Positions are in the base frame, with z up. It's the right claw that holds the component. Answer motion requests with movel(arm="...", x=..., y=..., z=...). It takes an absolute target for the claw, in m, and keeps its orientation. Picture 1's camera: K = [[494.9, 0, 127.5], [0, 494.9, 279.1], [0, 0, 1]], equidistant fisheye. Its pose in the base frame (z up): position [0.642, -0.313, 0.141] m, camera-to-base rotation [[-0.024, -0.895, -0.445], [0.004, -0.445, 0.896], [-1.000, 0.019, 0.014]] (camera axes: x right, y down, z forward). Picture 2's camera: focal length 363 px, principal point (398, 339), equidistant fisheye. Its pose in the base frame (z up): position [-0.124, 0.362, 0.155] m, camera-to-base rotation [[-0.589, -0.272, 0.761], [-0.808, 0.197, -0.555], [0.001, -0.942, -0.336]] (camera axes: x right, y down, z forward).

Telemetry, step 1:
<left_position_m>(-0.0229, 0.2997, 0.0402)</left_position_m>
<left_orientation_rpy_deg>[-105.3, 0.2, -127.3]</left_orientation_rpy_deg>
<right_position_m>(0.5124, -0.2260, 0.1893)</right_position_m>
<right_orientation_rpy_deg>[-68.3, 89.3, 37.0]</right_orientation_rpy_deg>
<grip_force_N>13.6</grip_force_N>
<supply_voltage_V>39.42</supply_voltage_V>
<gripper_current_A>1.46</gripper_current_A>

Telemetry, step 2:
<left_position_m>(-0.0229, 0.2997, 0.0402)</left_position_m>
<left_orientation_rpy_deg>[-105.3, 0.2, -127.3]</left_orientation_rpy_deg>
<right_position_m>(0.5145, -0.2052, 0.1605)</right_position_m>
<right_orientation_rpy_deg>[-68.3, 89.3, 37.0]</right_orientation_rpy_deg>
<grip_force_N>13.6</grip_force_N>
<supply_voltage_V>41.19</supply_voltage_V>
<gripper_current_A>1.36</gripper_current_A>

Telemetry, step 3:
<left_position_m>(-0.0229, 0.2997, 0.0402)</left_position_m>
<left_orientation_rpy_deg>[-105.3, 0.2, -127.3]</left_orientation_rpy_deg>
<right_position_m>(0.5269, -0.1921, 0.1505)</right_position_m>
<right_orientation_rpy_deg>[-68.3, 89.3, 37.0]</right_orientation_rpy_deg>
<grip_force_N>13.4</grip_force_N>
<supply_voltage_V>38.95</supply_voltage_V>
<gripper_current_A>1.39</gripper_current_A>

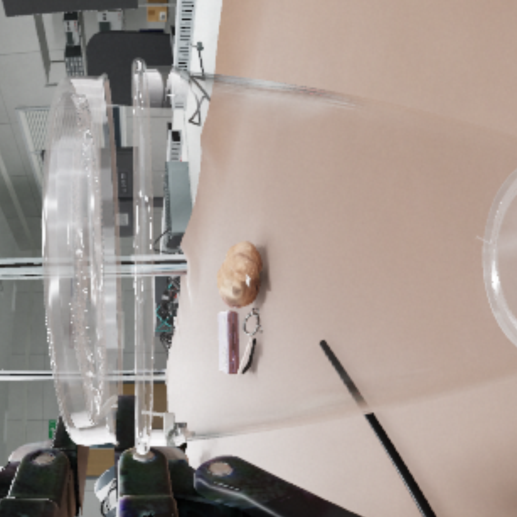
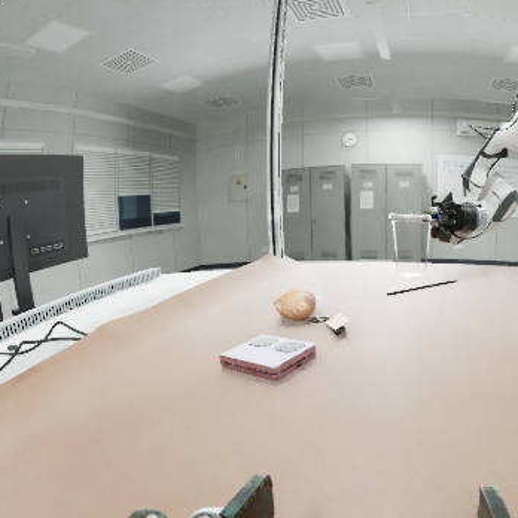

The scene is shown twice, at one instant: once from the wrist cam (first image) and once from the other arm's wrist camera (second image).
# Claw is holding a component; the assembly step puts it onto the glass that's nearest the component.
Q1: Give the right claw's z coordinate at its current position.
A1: 0.1505 m

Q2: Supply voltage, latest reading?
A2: 38.95 V

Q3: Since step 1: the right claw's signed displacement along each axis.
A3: (0.0145, 0.0339, -0.0388)
